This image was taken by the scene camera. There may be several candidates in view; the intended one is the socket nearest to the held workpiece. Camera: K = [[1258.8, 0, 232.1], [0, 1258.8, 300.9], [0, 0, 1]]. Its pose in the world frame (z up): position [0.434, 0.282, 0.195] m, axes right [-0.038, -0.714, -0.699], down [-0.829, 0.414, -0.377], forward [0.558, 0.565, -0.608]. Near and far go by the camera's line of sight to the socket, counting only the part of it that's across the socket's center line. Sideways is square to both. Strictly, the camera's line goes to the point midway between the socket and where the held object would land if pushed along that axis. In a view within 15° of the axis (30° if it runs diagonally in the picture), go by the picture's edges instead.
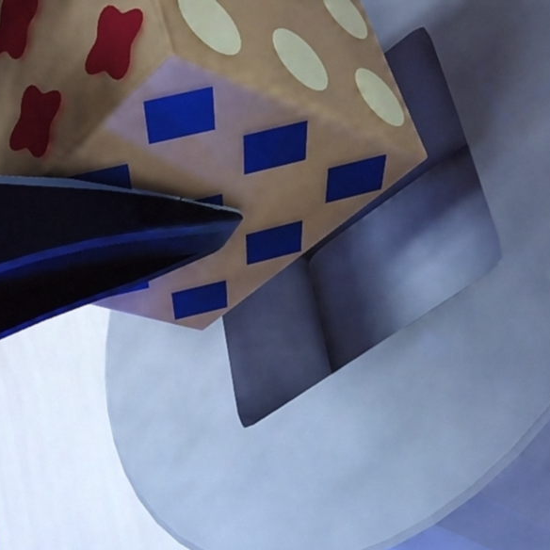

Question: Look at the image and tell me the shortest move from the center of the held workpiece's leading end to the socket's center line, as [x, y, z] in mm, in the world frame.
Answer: [-15.0, -1.5, 0.0]

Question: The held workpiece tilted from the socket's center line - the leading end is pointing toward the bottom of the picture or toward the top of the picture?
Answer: Up

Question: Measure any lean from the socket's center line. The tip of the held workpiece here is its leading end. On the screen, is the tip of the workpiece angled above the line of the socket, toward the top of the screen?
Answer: Yes

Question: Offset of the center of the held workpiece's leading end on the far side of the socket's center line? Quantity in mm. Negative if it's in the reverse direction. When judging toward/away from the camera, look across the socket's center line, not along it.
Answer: 13

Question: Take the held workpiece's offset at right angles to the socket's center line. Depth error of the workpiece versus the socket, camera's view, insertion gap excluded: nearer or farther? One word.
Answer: farther

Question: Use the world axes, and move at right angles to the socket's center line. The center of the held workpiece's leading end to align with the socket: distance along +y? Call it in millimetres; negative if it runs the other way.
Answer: -1

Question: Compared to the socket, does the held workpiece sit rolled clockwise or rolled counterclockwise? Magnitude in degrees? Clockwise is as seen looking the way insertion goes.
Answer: 1° clockwise

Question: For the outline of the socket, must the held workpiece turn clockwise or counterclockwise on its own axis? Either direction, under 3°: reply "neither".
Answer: neither

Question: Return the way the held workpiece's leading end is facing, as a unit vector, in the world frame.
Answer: [0.21, -0.03, -0.98]

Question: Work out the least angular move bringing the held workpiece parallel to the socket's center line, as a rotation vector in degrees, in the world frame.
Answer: [2, 12, 0]

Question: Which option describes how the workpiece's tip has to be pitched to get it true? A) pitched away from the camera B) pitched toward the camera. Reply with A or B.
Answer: B
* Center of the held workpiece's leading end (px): (267, 128)
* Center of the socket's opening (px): (333, 223)
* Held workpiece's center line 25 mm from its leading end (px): (168, 88)
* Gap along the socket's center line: 15 mm
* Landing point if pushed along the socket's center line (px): (321, 164)
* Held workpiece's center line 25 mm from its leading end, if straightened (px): (168, 61)
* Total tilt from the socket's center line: 12°
